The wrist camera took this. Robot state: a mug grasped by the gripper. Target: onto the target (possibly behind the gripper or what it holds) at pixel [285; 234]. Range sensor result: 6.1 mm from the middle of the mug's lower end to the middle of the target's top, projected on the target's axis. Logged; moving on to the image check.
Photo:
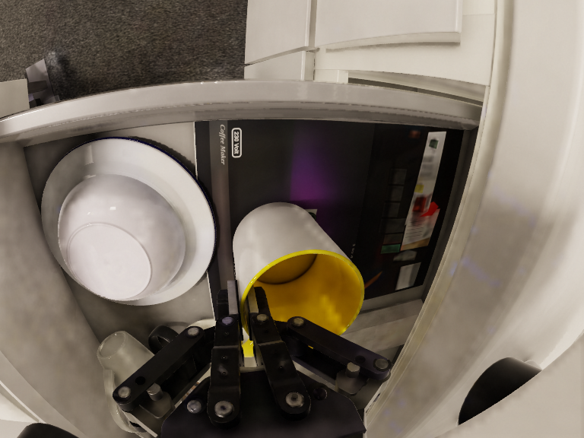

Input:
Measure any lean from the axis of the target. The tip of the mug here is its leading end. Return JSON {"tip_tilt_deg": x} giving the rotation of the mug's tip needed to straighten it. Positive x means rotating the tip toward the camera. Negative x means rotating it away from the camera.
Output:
{"tip_tilt_deg": 8.0}
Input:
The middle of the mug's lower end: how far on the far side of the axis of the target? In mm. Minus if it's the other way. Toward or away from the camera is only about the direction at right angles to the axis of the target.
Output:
1.6
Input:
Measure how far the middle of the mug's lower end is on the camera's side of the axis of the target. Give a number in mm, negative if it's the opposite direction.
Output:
-1.6
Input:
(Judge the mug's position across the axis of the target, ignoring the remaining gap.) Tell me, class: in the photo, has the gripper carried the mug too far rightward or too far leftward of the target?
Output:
It has carried it too far leftward.
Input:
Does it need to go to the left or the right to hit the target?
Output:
right
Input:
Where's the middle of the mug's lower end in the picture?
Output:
(276, 243)
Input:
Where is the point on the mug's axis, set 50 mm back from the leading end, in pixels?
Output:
(289, 271)
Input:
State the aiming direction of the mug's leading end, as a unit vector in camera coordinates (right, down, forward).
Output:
[-0.23, -0.35, 0.91]
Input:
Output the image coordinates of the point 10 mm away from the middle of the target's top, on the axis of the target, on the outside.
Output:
(288, 240)
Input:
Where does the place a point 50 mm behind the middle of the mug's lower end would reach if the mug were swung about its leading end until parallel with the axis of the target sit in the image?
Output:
(291, 278)
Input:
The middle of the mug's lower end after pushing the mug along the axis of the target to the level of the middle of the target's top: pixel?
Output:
(275, 240)
